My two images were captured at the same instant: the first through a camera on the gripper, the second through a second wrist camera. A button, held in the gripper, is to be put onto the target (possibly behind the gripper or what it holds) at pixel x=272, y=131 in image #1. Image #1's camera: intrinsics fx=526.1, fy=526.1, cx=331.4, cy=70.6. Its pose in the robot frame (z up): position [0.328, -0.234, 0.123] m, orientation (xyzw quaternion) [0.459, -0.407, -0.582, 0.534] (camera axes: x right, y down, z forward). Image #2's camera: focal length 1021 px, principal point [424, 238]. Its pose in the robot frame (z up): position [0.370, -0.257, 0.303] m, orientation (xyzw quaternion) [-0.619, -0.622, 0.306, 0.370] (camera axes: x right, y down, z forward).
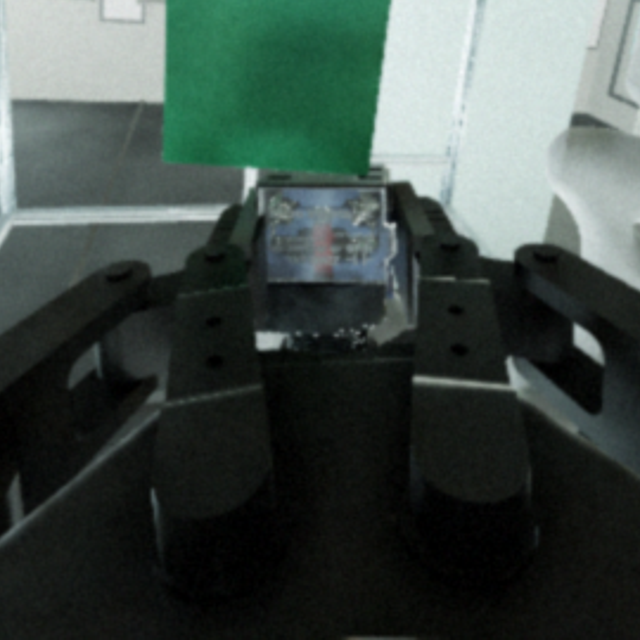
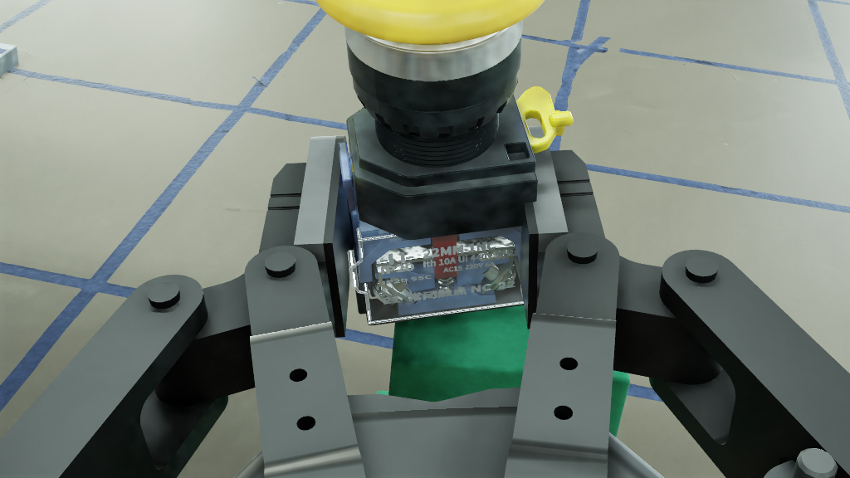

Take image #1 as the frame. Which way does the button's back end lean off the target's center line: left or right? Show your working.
Leading end at [326, 173]
30 mm back along its center line: [329, 283]
If it were straight, that would be at [316, 269]
The difference has a component of 12.4 px right
At about 3.59 px/mm, that's 12.4 / 3.59 = 3.5 mm
Its back end leans asin(3.5 / 30) = 7° that way, so its leading end points left
Final answer: right
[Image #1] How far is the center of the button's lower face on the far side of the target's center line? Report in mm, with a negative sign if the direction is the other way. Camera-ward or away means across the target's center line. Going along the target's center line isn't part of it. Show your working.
Image #1: leading end at [326, 173], target at [272, 131]
Image #2: leading end at [438, 267], target at [507, 297]
Let g be the gap along the axis, d the offset away from image #1's camera, and s the offset to the right in image #1
s ≈ 15.7 mm
In image #1 it looks 10.4 mm out along the axis: 0.93 g - 0.36 d + 0.02 s = 10.4
In image #2 it looks 3.8 mm out along the axis: 0.82 g + 0.57 d - 0.09 s = 3.8
Solving: g = 9.2 mm, d = -4.1 mm
Final answer: -4.1
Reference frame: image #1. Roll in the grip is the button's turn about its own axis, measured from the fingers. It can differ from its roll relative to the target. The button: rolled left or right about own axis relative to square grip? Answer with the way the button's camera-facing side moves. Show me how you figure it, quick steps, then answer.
Across its leading end, its midline runs from [263, 173] to [391, 173]
Square in the fingers, that would run from [262, 175] to [391, 171]
So it's rolled about 7° left
Final answer: left
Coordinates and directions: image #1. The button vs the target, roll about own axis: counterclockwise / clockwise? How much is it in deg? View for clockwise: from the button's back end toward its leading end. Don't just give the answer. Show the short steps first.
Across its leading end, its midline runs from [263, 173] to [391, 173]
Matched to the target, that would run from [261, 175] to [390, 170]
So it's rolled about 10° counterclockwise
Final answer: counterclockwise, 10°
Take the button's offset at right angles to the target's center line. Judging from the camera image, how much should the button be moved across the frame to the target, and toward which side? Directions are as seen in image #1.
15.7 mm toward the left
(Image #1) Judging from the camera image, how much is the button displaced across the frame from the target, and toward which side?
15.7 mm toward the right
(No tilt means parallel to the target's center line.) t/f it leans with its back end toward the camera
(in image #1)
true
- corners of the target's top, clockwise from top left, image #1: [200, 97], [350, 108], [369, 177], [160, 163]
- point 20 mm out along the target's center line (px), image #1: [267, 197]
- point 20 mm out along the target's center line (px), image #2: [519, 218]
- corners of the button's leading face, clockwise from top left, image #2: [348, 232], [508, 212], [535, 305], [360, 328]
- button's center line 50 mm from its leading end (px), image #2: [431, 72]
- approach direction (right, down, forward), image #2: [-0.08, 0.84, 0.54]
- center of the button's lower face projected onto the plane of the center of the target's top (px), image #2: [434, 303]
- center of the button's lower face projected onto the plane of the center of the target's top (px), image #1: [330, 141]
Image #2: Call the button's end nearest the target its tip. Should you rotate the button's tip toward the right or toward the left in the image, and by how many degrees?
Toward the left, 5°
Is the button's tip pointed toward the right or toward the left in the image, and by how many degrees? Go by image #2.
Toward the right, 5°
